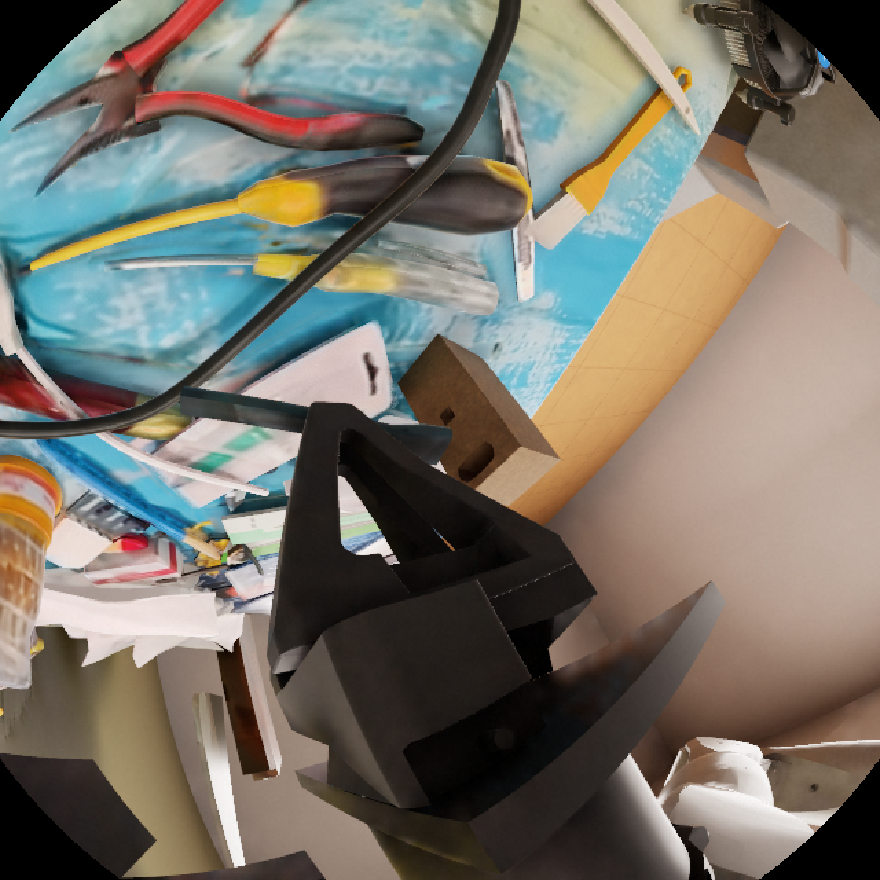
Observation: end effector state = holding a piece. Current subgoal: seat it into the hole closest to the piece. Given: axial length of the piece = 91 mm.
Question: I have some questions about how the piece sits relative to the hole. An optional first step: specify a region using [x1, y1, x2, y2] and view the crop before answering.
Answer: [380, 340, 540, 500]
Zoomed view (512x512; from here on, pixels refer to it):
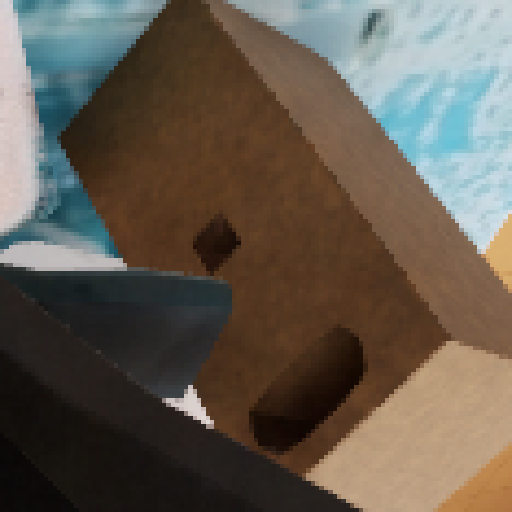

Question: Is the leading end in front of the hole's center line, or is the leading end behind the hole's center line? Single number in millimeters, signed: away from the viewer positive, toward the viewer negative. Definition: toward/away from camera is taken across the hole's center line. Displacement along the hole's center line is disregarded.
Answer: -2

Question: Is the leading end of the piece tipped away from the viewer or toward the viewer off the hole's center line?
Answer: Toward

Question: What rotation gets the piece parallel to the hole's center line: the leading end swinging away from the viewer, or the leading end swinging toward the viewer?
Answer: Away

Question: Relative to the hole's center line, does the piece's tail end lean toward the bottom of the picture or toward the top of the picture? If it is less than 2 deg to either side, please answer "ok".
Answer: Down

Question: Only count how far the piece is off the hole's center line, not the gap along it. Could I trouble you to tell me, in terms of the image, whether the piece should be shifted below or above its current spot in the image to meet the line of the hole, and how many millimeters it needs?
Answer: Below, 3 mm

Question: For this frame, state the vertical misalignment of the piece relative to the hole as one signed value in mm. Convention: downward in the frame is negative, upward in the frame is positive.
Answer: +3 mm

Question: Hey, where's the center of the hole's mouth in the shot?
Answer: [307, 392]

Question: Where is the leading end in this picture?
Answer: [202, 341]

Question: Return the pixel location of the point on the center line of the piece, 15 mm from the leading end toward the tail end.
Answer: [83, 322]

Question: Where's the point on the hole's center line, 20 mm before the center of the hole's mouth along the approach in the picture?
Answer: [207, 370]

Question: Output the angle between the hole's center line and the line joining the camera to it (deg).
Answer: 37 deg

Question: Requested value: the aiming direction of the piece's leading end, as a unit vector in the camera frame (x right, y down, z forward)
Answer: [0.87, 0.15, 0.47]

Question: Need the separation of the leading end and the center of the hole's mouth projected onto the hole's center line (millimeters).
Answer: 24 mm

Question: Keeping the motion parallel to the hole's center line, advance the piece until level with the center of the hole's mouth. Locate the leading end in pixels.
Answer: [326, 371]

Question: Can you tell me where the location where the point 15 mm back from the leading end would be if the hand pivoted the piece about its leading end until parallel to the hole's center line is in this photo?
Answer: [109, 318]
